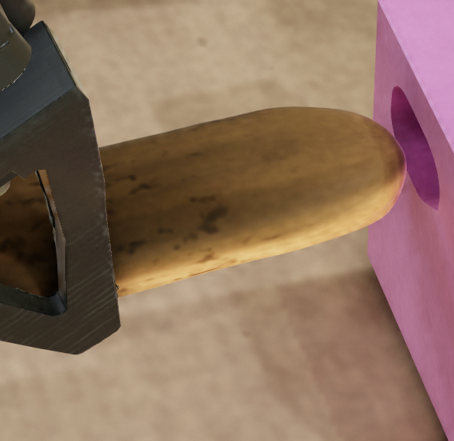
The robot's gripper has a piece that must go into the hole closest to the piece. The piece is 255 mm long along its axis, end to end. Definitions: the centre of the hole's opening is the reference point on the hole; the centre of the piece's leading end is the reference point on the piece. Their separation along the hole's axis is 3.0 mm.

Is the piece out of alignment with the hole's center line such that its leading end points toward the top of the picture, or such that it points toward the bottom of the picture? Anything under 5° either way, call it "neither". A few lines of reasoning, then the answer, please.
Leading end at (401, 153)
50 mm back along its center line: (182, 208)
If it were straight, that would be at (176, 198)
The difference has a component of 11.1 px toward the bottom of the picture
At about 4.75 px/mm, that's 11.1 / 4.75 = 2.3 mm
Its rear end leans asin(2.3 / 50) = 3° that way, so its leading end points toward the top of the picture
Answer: neither

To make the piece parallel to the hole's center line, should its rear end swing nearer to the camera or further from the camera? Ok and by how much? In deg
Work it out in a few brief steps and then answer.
Leading end at (401, 153)
50 mm back along its center line: (182, 208)
If it were straight, that would be at (176, 198)
The difference has a component of 3.2 px nearer to the camera
At about 0.72 px/mm, that's 3.2 / 0.72 = 4.4 mm
Its rear end leans asin(4.4 / 50) = 5° that way, so its leading end points further from the camera
Answer: 5° further
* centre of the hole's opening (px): (414, 151)
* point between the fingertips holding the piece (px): (59, 261)
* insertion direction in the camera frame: [0.97, -0.19, 0.17]
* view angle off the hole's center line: 75°
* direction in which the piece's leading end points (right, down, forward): [0.94, -0.24, 0.26]
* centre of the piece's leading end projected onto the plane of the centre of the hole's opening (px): (414, 151)
